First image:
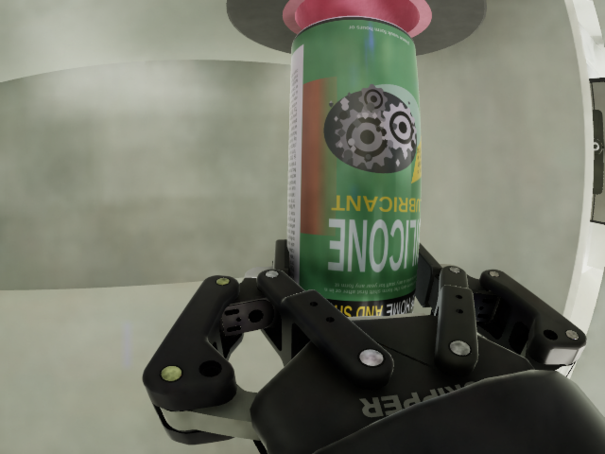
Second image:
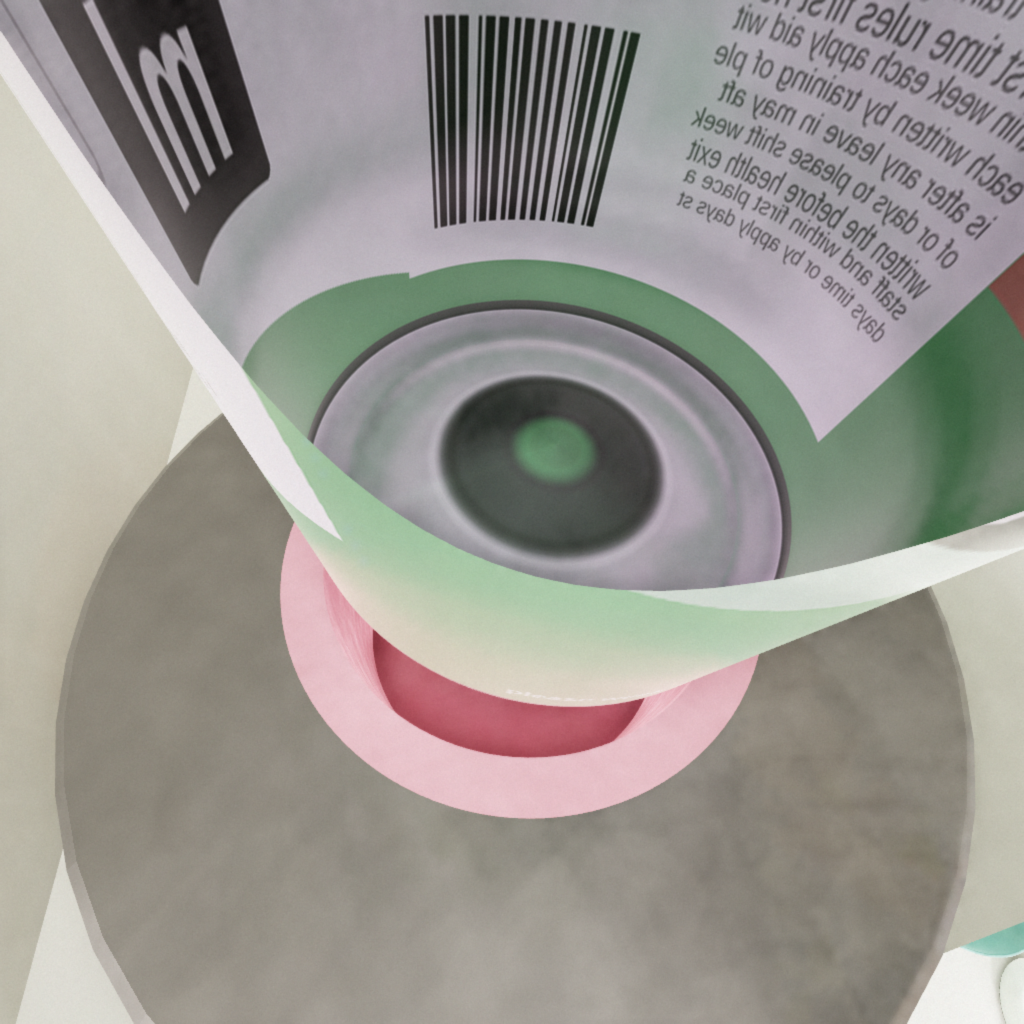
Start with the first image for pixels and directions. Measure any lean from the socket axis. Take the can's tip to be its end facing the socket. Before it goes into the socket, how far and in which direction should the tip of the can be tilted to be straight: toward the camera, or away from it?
6° toward the camera

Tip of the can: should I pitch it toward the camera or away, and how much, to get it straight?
Toward, 6°

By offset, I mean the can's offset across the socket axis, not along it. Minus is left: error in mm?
-2.9 mm

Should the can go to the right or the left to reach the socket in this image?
The right

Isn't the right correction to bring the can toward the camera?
No
